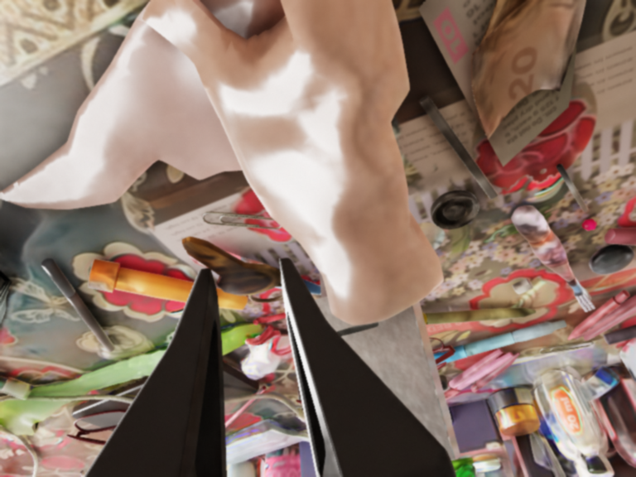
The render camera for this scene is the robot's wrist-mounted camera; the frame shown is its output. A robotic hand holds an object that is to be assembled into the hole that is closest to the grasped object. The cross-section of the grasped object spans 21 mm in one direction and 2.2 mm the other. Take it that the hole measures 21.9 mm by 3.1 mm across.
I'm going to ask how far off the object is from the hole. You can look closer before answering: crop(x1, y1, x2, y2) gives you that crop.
crop(120, 120, 410, 410)
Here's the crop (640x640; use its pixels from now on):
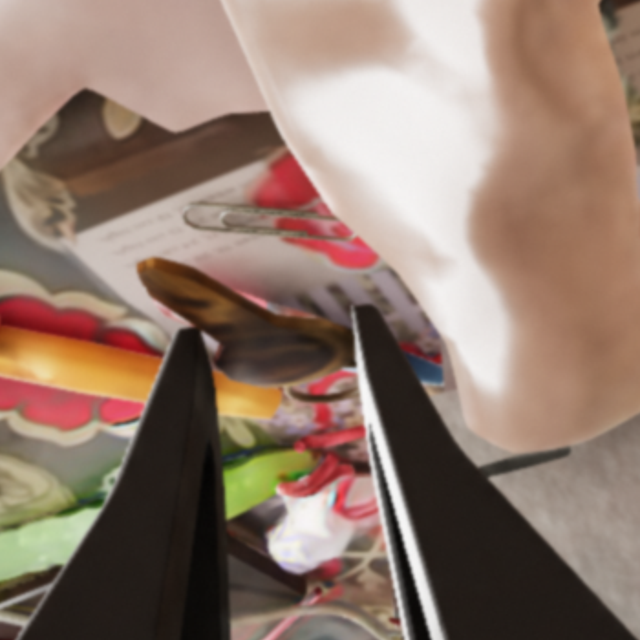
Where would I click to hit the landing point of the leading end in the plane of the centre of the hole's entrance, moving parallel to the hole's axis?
x=480, y=475
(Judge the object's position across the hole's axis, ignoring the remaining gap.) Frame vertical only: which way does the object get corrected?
Toward the top
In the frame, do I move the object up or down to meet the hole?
up
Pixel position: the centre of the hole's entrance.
x=523, y=461
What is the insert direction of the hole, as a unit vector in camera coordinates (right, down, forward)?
[0.35, 0.39, 0.85]
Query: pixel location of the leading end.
x=353, y=394
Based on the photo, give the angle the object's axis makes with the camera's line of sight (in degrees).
31°
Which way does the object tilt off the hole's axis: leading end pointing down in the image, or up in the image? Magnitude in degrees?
0°
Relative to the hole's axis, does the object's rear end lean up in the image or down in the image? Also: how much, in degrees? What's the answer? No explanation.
0°
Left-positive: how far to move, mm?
-10.1 mm
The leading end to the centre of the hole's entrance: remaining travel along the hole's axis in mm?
66.3 mm
